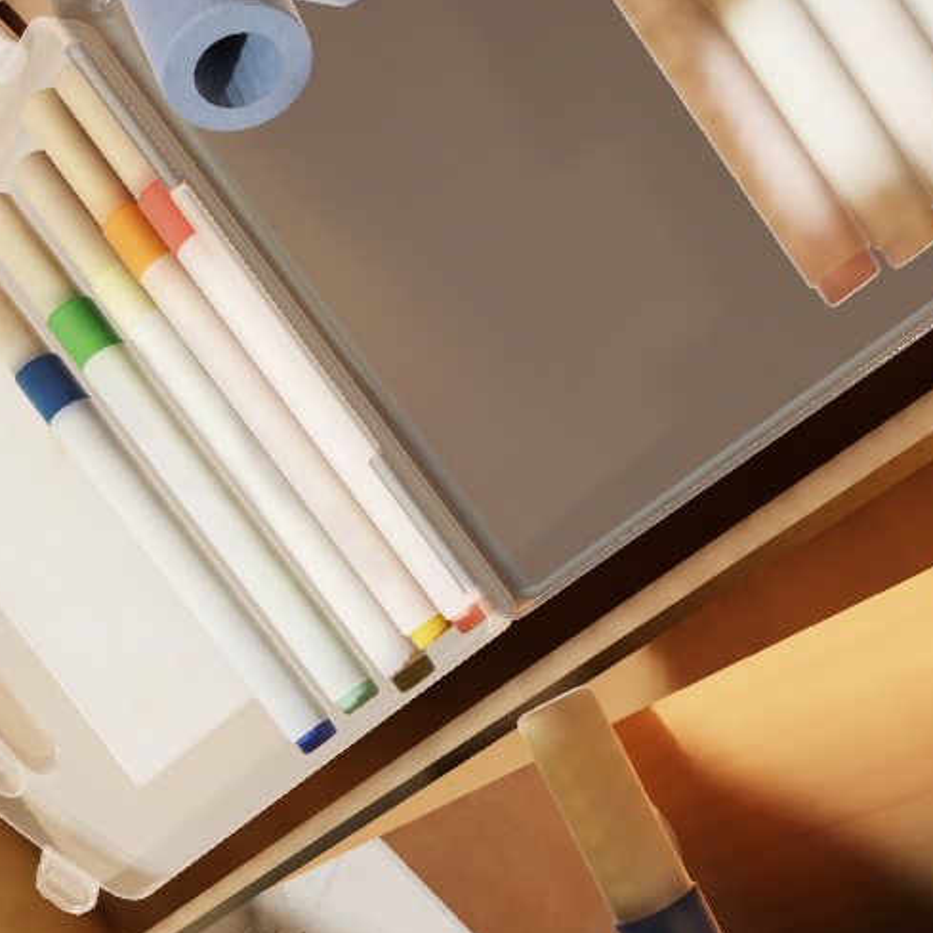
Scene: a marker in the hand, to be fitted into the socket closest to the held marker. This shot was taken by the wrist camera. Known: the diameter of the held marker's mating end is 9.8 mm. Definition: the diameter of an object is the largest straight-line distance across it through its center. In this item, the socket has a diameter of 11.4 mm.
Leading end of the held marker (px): (551, 700)
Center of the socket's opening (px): (239, 71)
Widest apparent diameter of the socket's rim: 92 px
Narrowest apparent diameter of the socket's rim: 72 px
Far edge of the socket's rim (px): (254, 103)
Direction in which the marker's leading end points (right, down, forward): [-0.45, -0.89, -0.01]
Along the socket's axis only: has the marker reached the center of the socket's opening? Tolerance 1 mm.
No
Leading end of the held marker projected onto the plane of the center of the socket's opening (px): (274, 114)
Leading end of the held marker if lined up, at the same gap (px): (530, 693)
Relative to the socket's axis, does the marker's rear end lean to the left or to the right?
Right
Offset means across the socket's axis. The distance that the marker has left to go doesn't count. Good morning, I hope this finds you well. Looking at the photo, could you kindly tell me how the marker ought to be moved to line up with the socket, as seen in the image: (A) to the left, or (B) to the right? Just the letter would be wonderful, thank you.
A
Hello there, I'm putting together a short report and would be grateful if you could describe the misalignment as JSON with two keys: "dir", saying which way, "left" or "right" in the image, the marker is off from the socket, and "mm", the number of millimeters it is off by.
{"dir": "right", "mm": 2}
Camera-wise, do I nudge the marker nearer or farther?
nearer
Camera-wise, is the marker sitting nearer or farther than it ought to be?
farther
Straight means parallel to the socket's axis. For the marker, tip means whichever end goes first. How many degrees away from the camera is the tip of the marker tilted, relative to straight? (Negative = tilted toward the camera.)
-13°
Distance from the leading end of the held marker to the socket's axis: 9 mm
